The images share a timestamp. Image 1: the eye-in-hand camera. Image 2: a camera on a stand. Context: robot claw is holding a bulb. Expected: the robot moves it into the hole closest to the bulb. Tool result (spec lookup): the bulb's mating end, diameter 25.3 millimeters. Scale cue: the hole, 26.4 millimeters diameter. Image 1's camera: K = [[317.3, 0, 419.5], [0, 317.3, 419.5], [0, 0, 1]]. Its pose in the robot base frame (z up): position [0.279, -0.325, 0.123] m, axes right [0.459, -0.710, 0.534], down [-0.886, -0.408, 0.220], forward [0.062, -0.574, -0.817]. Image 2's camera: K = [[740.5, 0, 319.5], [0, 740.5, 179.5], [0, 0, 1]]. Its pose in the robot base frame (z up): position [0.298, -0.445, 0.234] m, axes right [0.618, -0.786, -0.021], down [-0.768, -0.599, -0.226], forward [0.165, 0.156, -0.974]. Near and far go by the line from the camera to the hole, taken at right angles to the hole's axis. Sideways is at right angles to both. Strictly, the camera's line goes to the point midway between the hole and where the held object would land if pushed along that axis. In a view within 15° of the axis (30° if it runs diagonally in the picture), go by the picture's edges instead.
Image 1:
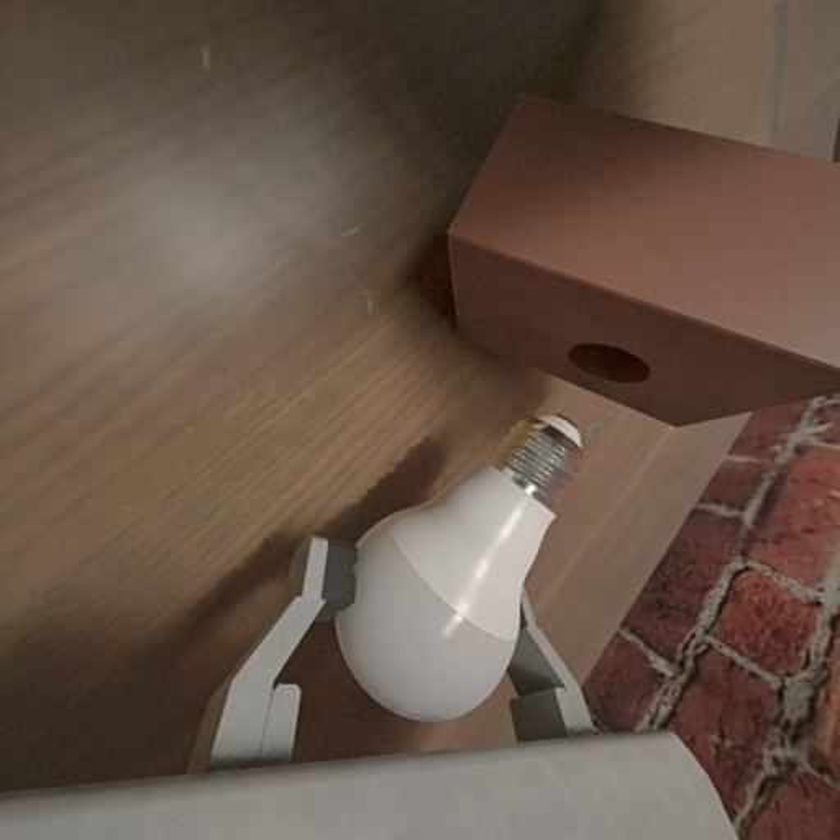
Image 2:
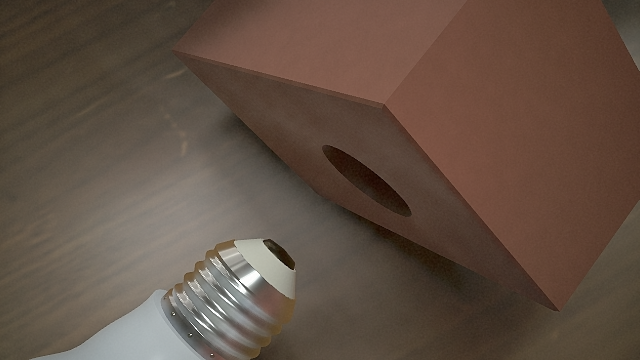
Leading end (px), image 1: (567, 419)
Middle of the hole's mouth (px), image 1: (606, 364)
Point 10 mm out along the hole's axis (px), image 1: (594, 389)
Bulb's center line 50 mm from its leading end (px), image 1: (474, 537)
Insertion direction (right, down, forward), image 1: [0.46, -0.89, 0.06]
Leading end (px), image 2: (284, 249)
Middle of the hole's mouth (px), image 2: (366, 181)
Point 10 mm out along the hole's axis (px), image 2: (339, 214)
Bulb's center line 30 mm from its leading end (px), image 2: (195, 342)
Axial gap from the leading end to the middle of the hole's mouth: 2.43 cm
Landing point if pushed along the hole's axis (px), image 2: (348, 168)
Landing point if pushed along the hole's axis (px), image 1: (598, 356)
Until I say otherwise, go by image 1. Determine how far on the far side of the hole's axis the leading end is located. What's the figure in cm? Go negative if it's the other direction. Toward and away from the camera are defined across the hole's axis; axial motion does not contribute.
-0.40
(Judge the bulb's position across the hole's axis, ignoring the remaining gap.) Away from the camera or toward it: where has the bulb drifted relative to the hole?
Toward it
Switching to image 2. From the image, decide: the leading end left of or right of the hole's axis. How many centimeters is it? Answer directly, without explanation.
Left, 0.51 cm
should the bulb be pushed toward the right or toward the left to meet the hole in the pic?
toward the right
